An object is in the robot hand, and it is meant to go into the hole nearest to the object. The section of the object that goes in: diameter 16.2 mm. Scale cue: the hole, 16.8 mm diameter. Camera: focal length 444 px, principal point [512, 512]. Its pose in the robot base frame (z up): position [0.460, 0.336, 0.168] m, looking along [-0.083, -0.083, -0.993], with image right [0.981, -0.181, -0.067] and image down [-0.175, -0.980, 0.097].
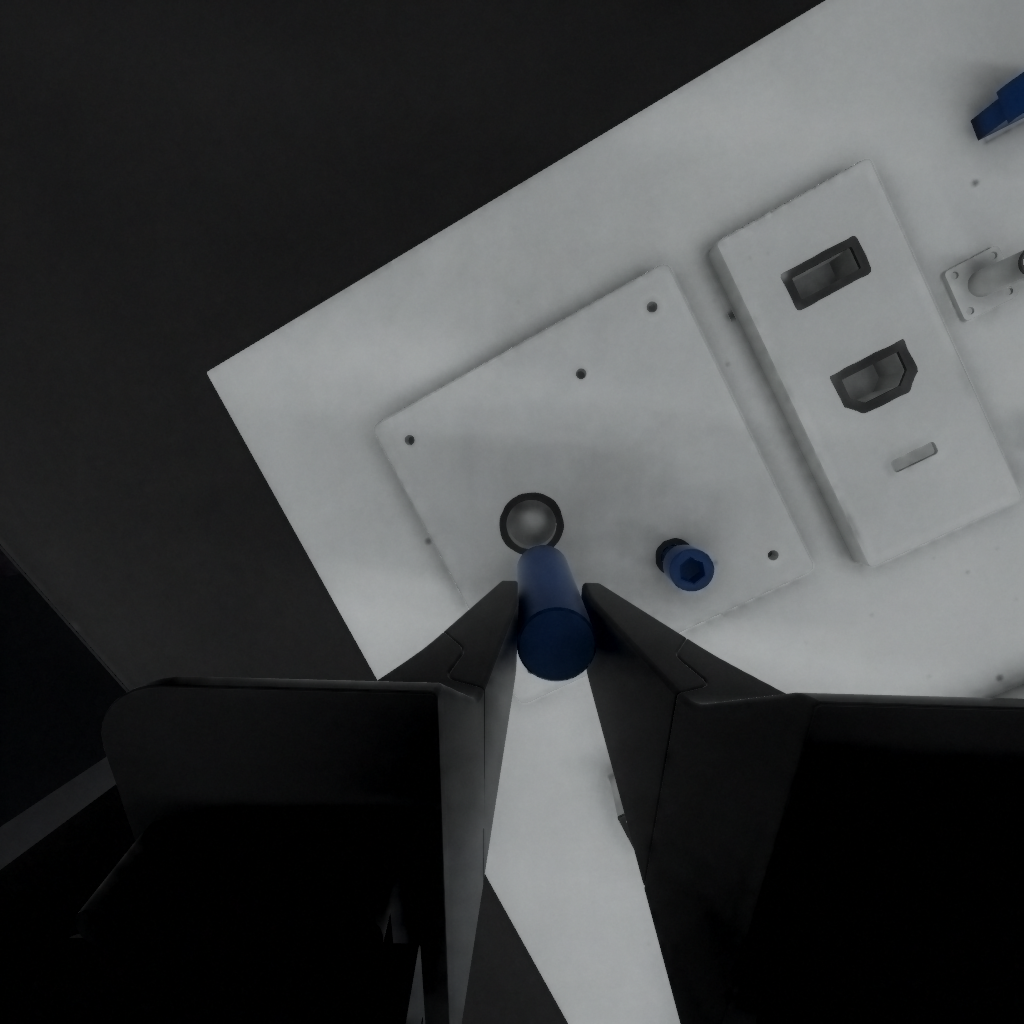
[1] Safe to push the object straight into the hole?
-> No. Tilt the object's tail end 3° to the left and 5° toward the top of the picture, pivoting on its leading end. Shift the object 3.9 mm to the left and 12.3 mm toward the top of the picture. Then push it straight in.
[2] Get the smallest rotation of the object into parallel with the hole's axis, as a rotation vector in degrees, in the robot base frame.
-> [-5, -2, 0]
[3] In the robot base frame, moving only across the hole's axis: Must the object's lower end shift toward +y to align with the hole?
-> yes
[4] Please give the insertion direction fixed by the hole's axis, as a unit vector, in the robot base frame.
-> [0.00, 0.00, -1.00]
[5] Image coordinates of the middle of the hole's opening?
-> [531, 524]
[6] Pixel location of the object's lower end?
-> [542, 569]
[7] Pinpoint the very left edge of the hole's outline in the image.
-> [506, 524]
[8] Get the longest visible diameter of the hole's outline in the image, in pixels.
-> 50
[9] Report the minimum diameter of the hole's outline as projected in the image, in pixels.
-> 49
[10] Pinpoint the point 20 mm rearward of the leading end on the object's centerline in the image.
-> [546, 592]
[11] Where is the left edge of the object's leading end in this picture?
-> [516, 569]
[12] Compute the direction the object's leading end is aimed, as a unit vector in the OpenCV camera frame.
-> [0.01, -0.18, 0.98]
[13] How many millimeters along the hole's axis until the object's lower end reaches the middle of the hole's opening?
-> Can't tell exactly when looking along the axis: about 2 to 18 mm. A side view would settle it.
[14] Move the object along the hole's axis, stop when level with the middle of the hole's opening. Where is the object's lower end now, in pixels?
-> [542, 560]
